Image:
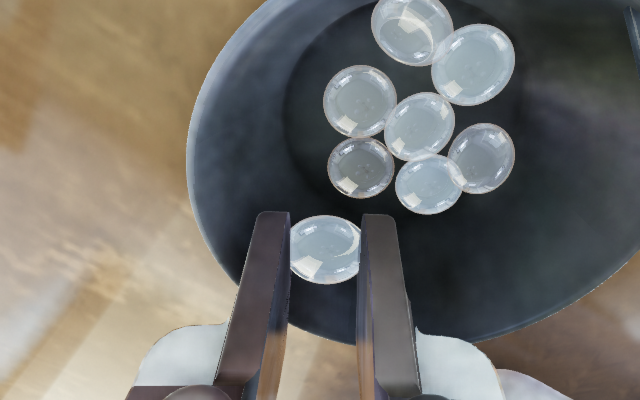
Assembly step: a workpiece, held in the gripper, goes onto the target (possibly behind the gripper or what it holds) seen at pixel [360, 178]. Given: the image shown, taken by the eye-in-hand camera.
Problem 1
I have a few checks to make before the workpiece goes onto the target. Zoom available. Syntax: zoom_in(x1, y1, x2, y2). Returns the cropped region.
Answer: zoom_in(210, 110, 410, 310)
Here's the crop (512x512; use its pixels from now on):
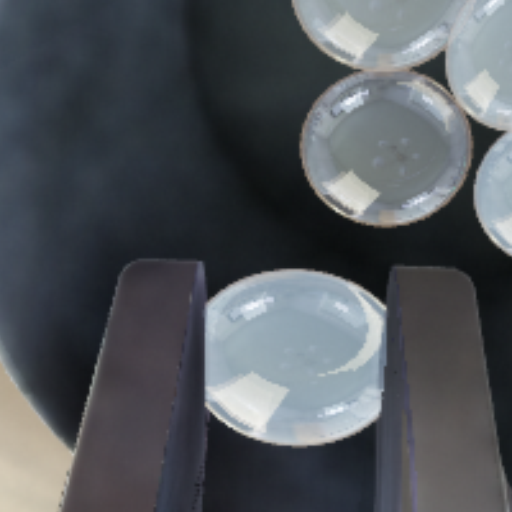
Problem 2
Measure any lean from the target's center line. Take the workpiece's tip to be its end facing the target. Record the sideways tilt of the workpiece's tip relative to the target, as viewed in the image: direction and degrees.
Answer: Left, 3°
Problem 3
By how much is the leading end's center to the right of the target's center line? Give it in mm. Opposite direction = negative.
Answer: -7.3
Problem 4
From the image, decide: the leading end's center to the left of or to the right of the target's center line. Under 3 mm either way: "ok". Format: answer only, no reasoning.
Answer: left
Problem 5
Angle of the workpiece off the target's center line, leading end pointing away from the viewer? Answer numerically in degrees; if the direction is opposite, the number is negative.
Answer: -8
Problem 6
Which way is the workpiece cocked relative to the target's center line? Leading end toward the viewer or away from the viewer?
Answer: toward
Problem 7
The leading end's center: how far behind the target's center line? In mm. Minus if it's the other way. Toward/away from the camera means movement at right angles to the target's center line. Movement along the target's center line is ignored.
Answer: 3.2
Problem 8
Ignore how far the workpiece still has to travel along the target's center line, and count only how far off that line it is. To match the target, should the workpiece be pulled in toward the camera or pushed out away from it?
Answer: Pulled in
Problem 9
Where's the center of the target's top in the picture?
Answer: [385, 174]
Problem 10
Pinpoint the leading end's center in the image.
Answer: [297, 330]
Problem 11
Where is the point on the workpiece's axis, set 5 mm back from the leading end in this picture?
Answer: [295, 373]
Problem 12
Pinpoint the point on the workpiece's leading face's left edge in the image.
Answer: [197, 326]
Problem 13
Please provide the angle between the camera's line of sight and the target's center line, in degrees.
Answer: 30 degrees
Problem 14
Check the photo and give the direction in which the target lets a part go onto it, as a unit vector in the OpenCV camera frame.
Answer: [0.10, -0.54, 0.84]
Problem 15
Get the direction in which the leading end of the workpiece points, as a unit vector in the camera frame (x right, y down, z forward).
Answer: [0.05, -0.66, 0.75]
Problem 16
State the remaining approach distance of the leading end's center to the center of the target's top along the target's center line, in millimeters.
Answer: 24.1 mm
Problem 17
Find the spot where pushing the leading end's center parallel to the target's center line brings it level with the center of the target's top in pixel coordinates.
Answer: [315, 194]
